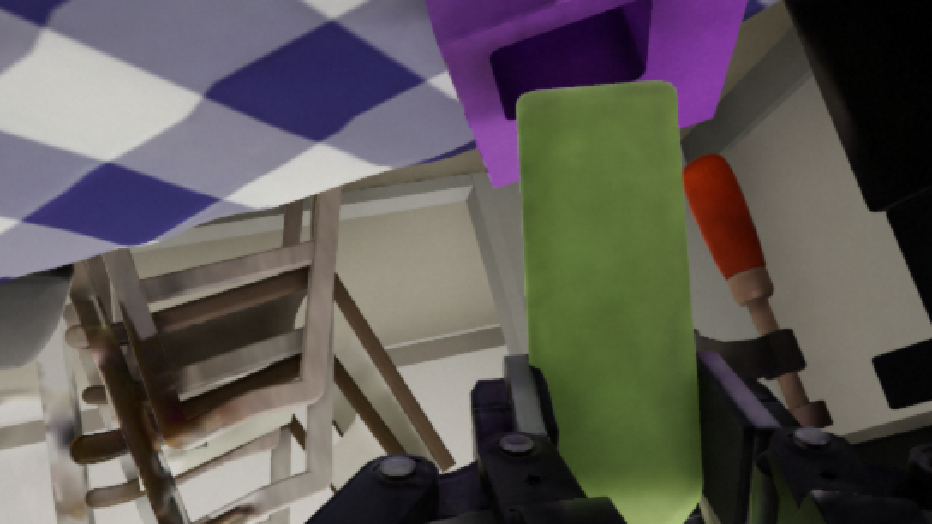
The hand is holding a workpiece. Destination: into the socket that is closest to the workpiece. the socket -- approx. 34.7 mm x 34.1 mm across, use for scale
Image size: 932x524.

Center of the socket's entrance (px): (572, 65)
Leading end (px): (589, 106)
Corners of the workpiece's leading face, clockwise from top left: (517, 88), (675, 75), (652, 122), (519, 132)
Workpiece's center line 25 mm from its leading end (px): (596, 220)
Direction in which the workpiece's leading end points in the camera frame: [-0.04, -1.00, 0.09]
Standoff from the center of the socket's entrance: 11.7 mm
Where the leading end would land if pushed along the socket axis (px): (574, 60)
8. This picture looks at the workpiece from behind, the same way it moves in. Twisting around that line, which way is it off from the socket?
Clockwise.
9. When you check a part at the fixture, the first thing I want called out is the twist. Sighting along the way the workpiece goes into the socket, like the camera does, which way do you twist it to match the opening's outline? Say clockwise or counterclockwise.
counterclockwise
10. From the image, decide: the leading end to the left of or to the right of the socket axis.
Right
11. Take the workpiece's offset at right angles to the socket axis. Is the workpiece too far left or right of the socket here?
right
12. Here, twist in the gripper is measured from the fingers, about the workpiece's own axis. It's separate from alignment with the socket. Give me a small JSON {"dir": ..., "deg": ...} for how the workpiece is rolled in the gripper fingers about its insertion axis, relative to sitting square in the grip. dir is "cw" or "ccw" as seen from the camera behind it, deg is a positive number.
{"dir": "ccw", "deg": 6}
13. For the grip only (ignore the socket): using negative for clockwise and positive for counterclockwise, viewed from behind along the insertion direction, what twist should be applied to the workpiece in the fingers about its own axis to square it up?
-6°
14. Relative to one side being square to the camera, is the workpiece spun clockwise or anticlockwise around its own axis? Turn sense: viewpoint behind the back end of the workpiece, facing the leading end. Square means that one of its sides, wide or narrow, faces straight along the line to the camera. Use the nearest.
Clockwise
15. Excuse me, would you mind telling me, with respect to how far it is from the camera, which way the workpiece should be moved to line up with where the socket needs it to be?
Farther from the camera
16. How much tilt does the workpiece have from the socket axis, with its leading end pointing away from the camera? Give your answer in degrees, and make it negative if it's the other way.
-6
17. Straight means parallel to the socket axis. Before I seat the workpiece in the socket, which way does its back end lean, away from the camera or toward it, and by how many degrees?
Away from the camera, by 6 degrees.
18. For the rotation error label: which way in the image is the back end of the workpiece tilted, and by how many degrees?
Left, 14°
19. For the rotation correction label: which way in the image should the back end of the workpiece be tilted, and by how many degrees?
Right, 14°
